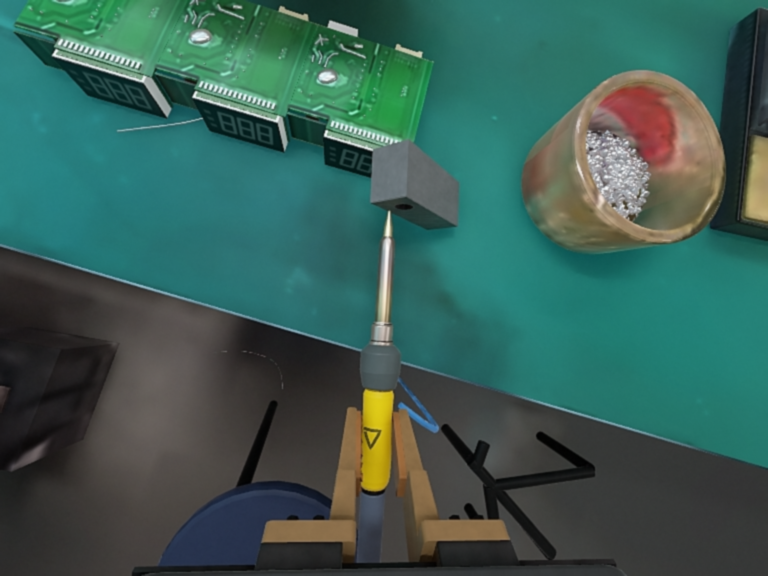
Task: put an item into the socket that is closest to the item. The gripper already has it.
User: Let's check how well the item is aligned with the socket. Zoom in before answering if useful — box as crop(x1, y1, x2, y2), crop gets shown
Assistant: crop(340, 160, 440, 260)
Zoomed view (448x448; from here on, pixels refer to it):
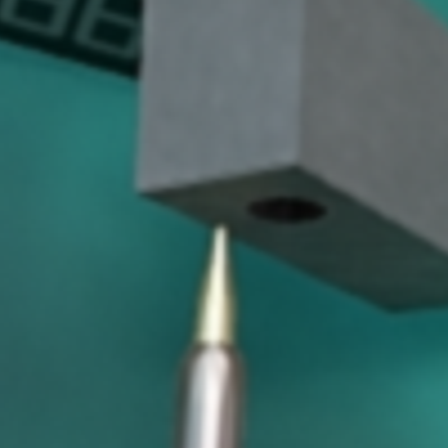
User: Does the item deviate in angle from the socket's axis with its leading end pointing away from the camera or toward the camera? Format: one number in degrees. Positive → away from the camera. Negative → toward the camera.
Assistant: 0.2
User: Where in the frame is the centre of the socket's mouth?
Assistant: (286, 210)
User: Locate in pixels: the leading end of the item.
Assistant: (221, 225)
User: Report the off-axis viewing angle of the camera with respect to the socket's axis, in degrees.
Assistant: 72.6 deg
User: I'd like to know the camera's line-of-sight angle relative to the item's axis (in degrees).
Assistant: 73.0 deg
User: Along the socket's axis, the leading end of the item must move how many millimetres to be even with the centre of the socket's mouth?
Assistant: 2 mm
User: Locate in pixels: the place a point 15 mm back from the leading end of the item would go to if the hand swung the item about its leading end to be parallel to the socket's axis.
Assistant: (215, 357)
